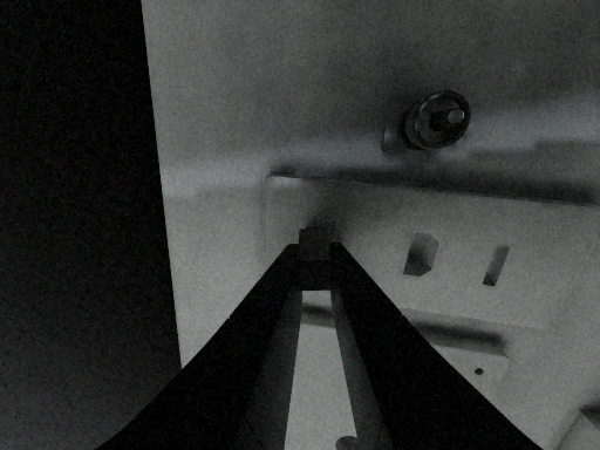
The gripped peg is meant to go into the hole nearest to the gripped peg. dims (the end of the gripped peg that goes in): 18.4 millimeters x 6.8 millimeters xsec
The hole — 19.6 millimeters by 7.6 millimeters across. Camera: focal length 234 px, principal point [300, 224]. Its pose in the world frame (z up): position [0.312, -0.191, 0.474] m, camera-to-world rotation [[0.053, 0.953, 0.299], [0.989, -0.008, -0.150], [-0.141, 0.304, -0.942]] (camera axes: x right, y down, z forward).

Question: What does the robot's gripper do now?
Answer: Tilt the gripped peg's rear end 3.1° left and 5.9° away from the camera, pivoting on its leading end. Roll it 9.1° clockwise, as seen from its rear end. Move the gripped peg 3 mm right and 3 mm towards the camera. Then guide it straight in.
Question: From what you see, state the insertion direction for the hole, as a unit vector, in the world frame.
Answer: [0.00, 0.00, -1.00]
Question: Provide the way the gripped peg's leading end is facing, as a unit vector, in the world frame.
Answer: [0.09, -0.07, -0.99]
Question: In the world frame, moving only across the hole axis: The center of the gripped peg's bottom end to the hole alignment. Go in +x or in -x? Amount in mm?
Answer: 2 mm -x
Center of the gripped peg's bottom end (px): [315, 248]
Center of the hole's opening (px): [324, 242]
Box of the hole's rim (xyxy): [312, 218, 337, 265]
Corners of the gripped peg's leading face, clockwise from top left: [305, 226], [322, 225], [325, 269], [308, 270]
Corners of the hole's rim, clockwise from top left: [317, 218], [337, 220], [331, 265], [312, 263]
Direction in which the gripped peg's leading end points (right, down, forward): [0.07, -0.21, 0.97]
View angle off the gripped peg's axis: 18.1°
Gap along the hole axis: 1 mm
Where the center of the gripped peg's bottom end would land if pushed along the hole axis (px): [315, 247]
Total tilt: 6.6°
